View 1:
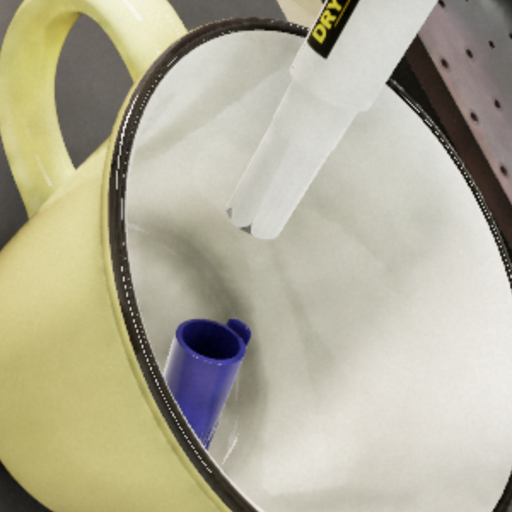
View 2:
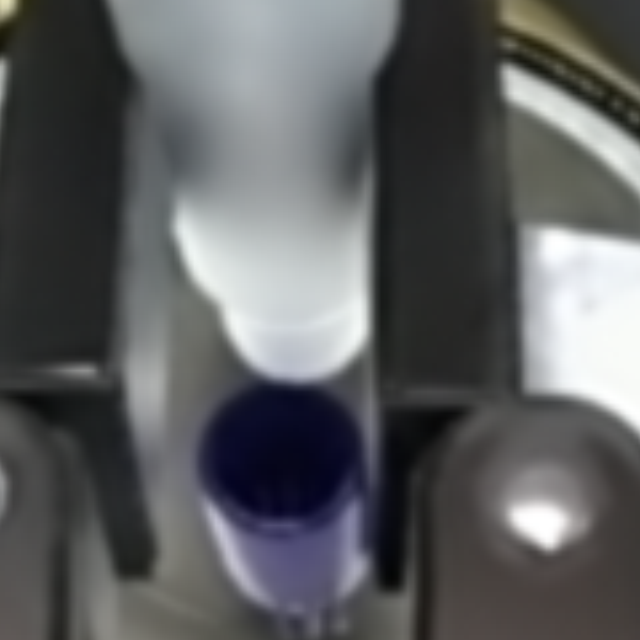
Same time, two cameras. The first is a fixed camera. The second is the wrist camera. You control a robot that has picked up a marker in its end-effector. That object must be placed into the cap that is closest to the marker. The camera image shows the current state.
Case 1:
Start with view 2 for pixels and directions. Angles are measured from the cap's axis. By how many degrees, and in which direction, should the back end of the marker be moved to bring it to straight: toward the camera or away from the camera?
11.4°, away from the camera
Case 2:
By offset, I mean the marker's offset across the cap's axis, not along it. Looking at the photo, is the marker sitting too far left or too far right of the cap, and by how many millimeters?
Too far right, 3.6 mm
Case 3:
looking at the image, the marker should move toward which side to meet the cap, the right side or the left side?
the left side
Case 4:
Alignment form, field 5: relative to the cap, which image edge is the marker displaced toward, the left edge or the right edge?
Right edge
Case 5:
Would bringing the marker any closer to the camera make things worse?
No
